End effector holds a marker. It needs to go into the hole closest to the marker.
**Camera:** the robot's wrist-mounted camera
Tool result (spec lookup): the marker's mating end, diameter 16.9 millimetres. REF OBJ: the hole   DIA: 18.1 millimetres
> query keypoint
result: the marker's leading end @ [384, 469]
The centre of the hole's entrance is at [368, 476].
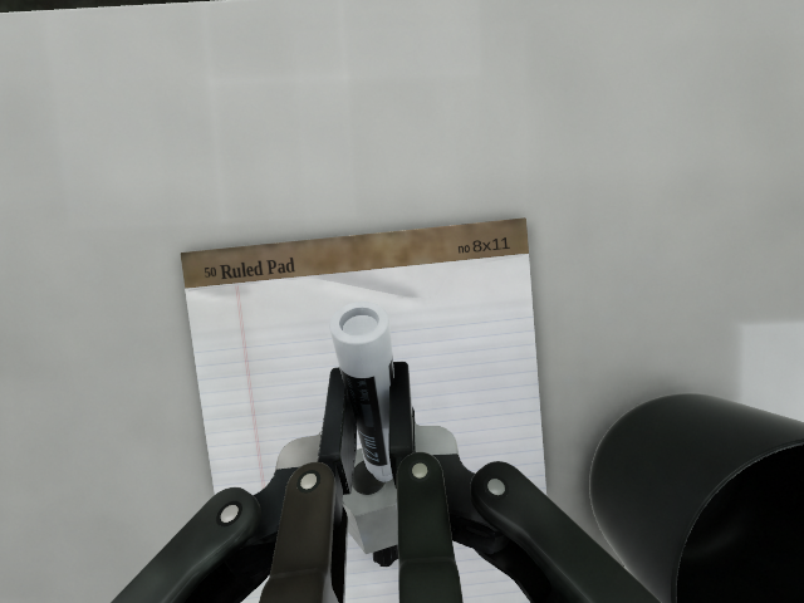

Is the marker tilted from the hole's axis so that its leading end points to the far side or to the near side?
far side
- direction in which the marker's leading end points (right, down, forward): [0.04, 0.74, 0.67]
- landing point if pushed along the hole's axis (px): [385, 472]
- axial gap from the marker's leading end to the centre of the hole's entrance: 3 mm
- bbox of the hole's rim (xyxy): [350, 459, 387, 494]
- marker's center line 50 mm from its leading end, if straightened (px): [373, 402]
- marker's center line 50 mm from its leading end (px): [375, 416]

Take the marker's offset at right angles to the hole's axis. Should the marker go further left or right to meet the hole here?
left
